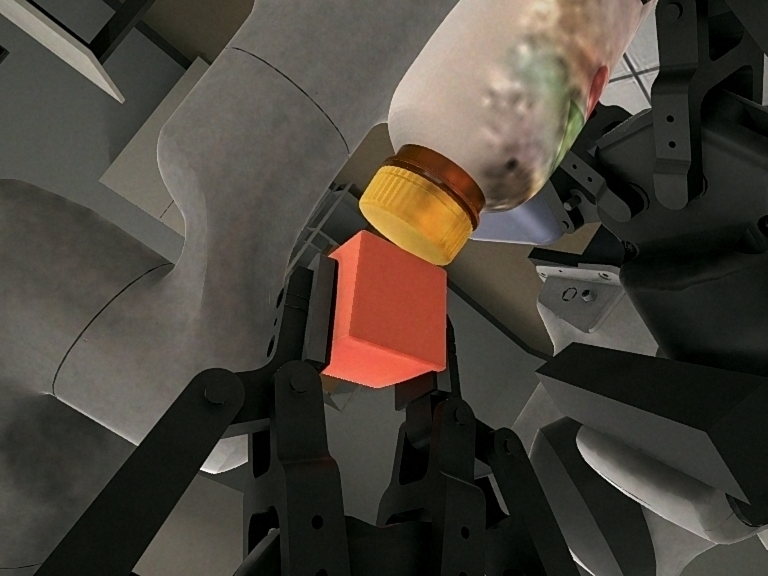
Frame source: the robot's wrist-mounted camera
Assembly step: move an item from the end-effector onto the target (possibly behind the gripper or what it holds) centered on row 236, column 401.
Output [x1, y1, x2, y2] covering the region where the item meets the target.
[270, 150, 540, 420]
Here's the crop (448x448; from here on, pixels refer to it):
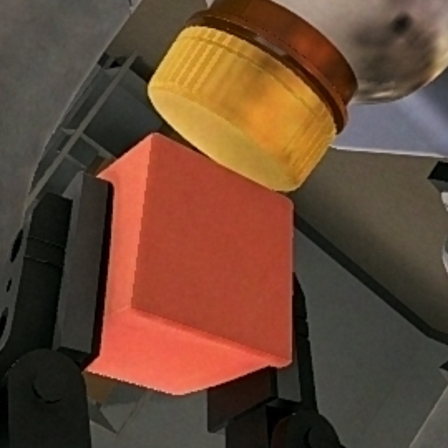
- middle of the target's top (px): (218, 143)
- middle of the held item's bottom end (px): (175, 199)
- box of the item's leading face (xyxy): [61, 127, 296, 253]
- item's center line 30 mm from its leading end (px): (161, 335)
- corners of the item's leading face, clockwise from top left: (61, 200), (154, 127), (296, 199), (190, 253)
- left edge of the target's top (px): (144, 91)
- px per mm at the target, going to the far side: 1.1
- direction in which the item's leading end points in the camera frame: [0.08, -0.88, 0.47]
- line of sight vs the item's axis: 59°
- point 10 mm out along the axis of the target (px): (191, 181)
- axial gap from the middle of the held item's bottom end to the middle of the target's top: 0.015 m
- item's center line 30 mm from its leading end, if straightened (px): (92, 318)
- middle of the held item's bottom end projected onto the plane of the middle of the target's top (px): (215, 141)
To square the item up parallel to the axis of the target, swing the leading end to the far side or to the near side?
near side
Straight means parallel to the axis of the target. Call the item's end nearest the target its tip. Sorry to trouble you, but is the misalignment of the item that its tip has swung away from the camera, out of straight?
Yes
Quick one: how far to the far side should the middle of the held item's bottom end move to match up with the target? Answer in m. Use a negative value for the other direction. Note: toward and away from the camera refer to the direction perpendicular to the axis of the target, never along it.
0.000
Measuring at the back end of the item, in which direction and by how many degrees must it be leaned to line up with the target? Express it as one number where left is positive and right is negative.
+25°
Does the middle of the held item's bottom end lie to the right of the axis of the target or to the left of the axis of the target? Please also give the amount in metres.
left, 0.001 m
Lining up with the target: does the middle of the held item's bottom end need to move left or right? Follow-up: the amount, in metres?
right, 0.001 m
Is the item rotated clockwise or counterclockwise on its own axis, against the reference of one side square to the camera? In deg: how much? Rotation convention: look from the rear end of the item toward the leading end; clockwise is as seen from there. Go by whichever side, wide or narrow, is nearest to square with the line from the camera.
clockwise, 33°
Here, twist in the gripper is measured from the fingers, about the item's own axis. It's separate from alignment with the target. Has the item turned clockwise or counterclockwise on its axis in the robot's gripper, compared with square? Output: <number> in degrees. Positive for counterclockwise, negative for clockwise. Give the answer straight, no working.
-8
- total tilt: 36°
